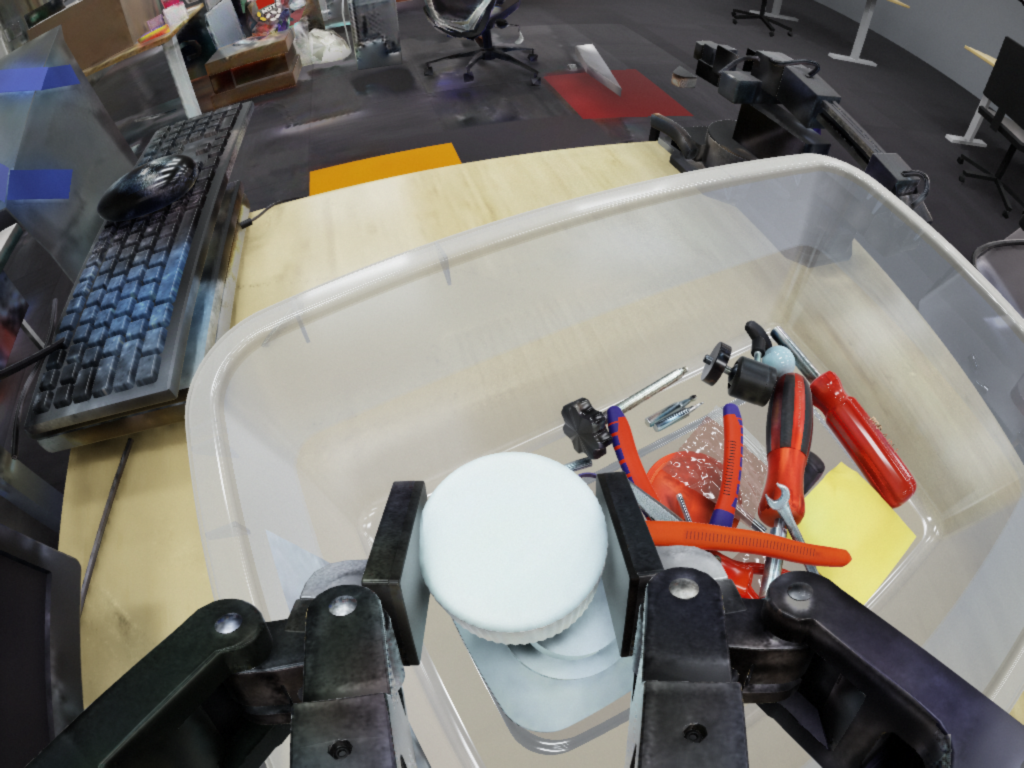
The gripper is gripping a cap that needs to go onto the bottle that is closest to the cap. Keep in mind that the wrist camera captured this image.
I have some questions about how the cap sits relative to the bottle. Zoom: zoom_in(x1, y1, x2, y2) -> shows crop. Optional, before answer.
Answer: zoom_in(330, 400, 680, 750)
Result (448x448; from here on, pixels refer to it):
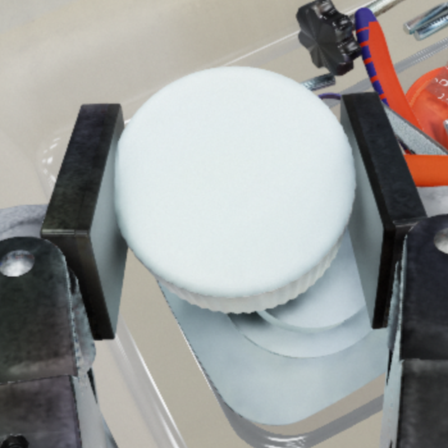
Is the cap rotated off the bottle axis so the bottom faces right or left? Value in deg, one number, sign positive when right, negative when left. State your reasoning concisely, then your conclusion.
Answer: Bottom at [238, 207]
20 mm back along its center line: [231, 174]
If it were straight, that would be at [239, 172]
The difference has a component of 8.4 px left
At about 6.3 px/mm, that's 8.4 / 6.3 = 1.3 mm
Its top leans asin(1.3 / 20) = 4° that way, so its bottom points right
Answer: +4
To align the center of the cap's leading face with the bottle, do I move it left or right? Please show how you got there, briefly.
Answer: Bottom at [238, 207], bottle at [312, 257]
Gap along the axis ≈ 8.4 mm
Pushed straight on, it lands at [237, 218]
Its miss has a component of 73.8 px left
Scale that way ≈ 5.1 px/mm
Offset = 73.8 / 5.1 = 14.5 mm
Answer: right
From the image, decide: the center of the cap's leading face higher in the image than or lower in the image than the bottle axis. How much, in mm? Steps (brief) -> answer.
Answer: Bottom at [238, 207], bottle at [312, 257]
Gap along the axis ≈ 8.4 mm
Pushed straight on, it lands at [237, 218]
Its miss has a component of 40.6 px up in the image
Scale that way ≈ 4.85 px/mm
Offset = 40.6 / 4.85 = 8.4 mm
Answer: higher, 8.4 mm
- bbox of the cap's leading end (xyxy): [131, 108, 347, 313]
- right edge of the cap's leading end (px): [347, 203]
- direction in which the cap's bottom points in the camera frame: [0.06, 0.57, 0.82]
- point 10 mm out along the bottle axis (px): [318, 246]
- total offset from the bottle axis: 16.7 mm
